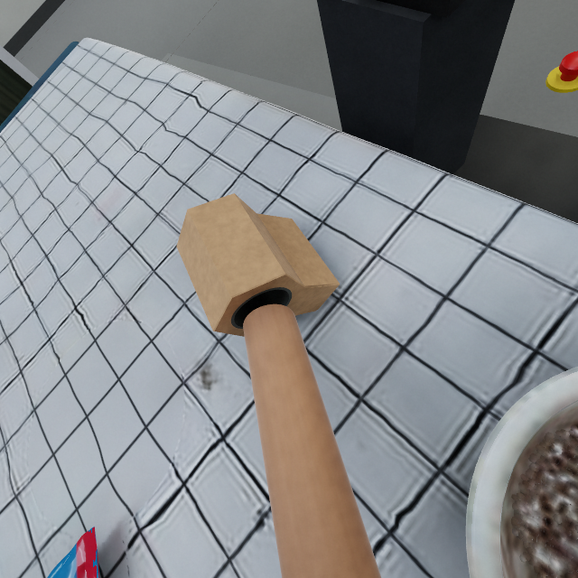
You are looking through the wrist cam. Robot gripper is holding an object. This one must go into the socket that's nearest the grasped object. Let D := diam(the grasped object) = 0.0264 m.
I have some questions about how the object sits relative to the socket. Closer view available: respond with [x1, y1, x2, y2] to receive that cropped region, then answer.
[180, 220, 480, 520]
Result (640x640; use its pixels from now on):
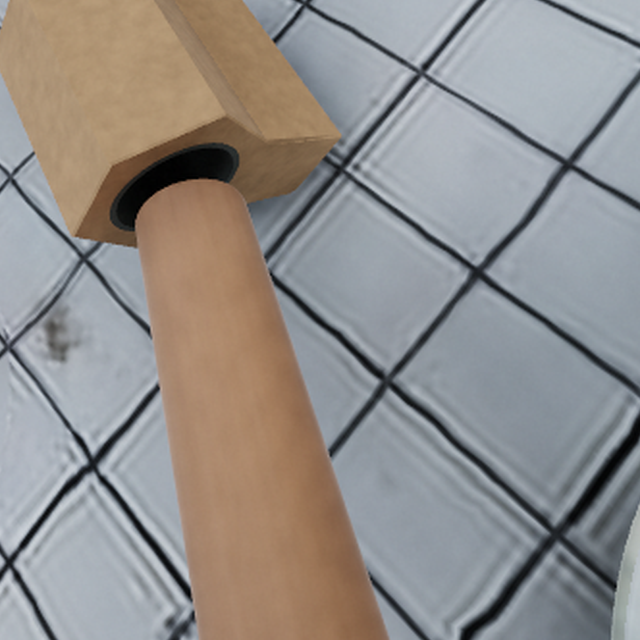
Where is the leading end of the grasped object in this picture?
(191, 216)
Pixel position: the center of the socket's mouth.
(176, 189)
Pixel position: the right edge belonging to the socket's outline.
(233, 158)
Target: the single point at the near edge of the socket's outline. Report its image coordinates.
(162, 162)
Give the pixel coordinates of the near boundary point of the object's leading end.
(176, 181)
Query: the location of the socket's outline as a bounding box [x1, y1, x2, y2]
[116, 147, 233, 227]
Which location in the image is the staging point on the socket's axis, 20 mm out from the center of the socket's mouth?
(214, 258)
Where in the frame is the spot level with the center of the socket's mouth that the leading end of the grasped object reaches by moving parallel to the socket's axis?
(174, 186)
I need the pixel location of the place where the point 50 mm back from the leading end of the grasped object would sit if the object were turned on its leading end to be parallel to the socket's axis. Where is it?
(303, 421)
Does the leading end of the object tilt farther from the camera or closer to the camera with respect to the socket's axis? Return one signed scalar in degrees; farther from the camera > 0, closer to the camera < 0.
17
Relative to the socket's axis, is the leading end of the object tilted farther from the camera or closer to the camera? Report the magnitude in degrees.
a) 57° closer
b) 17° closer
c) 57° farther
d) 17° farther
d
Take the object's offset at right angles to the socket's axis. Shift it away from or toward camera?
Away
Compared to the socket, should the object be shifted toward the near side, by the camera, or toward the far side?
Toward the far side, 2.2 mm.
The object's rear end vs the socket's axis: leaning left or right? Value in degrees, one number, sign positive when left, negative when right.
12
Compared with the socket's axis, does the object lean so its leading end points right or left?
right
